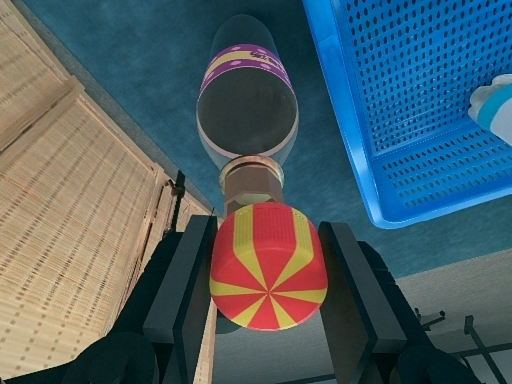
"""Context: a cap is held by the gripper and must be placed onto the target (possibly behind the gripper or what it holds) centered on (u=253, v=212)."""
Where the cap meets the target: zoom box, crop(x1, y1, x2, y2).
crop(150, 104, 430, 384)
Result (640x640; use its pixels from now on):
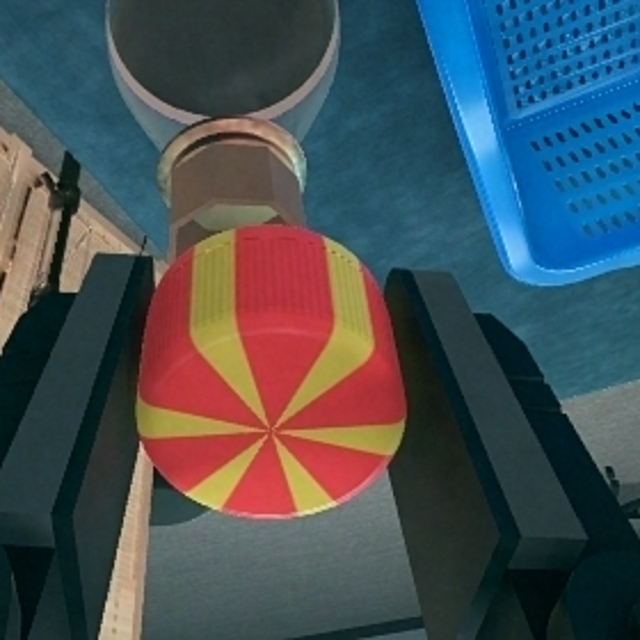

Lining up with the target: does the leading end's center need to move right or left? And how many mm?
3.7 mm left

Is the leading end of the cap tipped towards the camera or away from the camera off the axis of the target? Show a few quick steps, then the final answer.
If it were straight, the cap would be seen about 56° from end-on
It's seen about 36° from end-on
Its back end leans 56 - 36 = 20° towards the camera, so its leading end points away from the camera
Answer: away

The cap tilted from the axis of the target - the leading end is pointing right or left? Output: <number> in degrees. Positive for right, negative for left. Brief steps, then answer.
Leading end at (266, 329)
10 mm back along its center line: (268, 380)
If it were straight, that would be at (273, 398)
The difference has a component of 3.5 px left
At about 8.31 px/mm, that's 3.5 / 8.31 = 0.4 mm
Its back end leans asin(0.4 / 10) = 2° that way, so its leading end points right
Answer: 2

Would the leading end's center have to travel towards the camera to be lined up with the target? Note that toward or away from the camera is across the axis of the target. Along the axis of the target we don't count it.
no
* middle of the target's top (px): (236, 248)
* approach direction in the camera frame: [-0.05, -0.69, 0.72]
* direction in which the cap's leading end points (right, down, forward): [0.01, -0.41, 0.91]
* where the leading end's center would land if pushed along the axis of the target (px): (253, 195)
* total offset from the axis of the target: 13.3 mm
